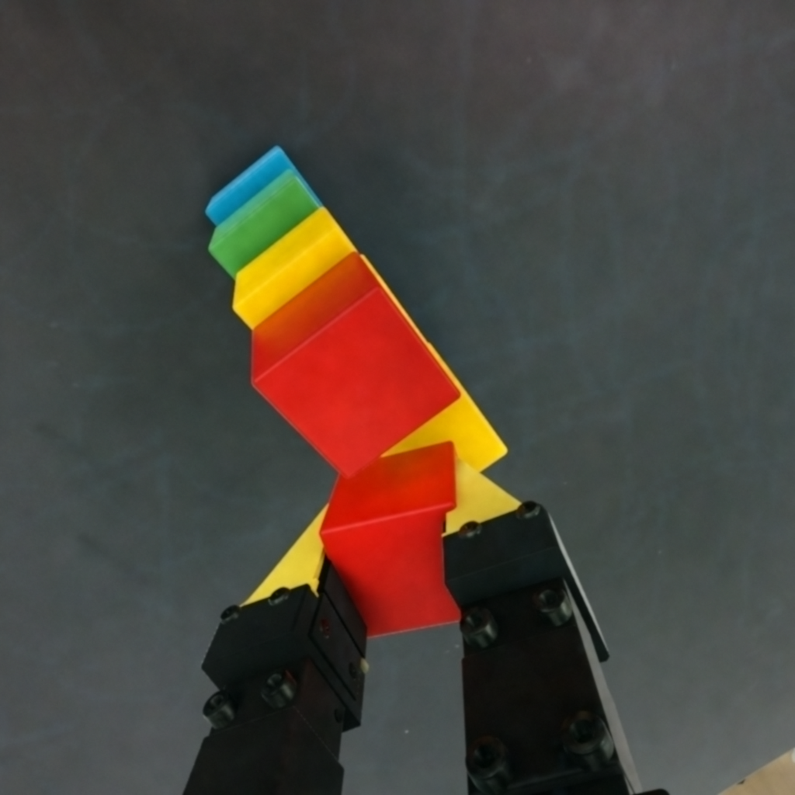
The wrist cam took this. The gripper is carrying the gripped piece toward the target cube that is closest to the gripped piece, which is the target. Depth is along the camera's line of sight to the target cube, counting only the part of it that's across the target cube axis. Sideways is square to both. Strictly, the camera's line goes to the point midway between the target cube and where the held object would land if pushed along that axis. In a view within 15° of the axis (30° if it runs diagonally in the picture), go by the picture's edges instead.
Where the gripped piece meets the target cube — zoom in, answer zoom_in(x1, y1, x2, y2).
zoom_in(260, 260, 610, 610)
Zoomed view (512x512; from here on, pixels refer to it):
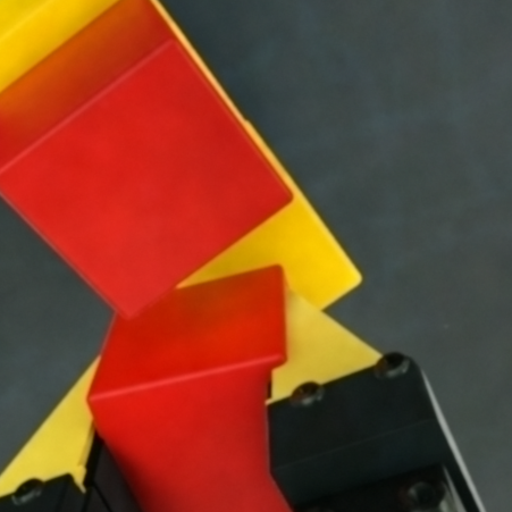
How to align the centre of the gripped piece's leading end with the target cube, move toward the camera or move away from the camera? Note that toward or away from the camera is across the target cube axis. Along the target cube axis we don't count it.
toward
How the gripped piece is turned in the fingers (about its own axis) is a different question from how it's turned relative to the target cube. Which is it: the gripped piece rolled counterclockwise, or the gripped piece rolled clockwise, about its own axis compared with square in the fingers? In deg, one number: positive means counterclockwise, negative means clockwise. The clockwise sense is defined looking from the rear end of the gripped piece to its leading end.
-8.3
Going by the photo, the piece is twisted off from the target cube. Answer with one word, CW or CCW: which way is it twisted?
CW
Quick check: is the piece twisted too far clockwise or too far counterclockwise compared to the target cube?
clockwise
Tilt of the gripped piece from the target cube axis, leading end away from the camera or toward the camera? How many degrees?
away, 12.1 degrees
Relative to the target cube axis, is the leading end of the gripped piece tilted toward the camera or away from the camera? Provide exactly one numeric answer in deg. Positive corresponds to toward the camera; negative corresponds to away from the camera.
-12.1
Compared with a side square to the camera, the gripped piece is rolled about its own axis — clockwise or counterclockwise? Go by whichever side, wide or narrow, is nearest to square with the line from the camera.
counterclockwise
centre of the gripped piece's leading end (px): [223, 352]
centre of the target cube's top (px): [263, 277]
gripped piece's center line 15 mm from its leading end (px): [218, 402]
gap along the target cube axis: 10.9 mm
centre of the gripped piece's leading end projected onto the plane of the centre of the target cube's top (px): [209, 318]
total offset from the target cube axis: 13.0 mm
